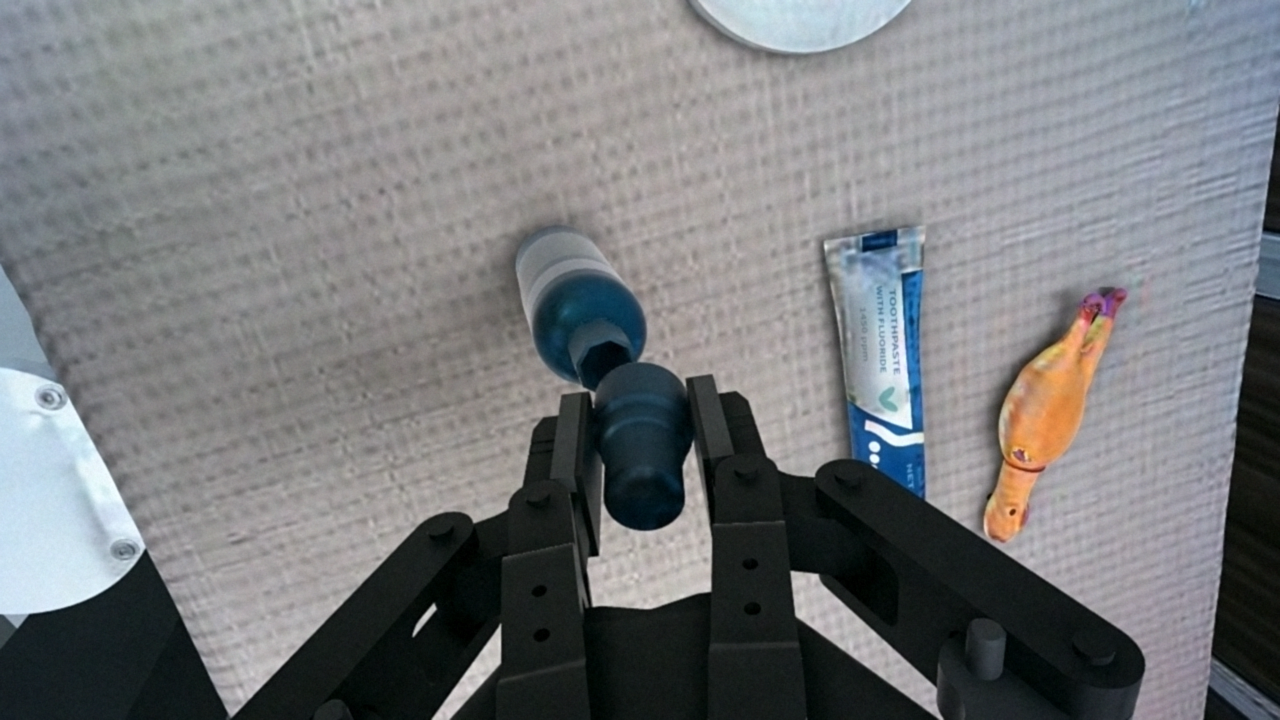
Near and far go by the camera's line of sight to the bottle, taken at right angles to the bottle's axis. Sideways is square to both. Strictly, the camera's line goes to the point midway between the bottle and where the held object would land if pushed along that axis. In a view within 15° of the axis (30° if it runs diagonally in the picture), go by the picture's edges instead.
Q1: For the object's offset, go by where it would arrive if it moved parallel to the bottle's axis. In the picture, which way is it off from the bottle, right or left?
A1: right
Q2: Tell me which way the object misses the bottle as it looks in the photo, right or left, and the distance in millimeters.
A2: Right, 3.8 millimeters
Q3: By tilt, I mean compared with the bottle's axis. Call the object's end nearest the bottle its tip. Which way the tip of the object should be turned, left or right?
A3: It should be turned to the left.
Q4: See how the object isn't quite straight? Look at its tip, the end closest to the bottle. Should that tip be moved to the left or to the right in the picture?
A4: Left
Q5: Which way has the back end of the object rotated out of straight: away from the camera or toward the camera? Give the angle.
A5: Away from the camera, 3°
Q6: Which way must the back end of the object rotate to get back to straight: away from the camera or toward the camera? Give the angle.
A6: Toward the camera, 3°
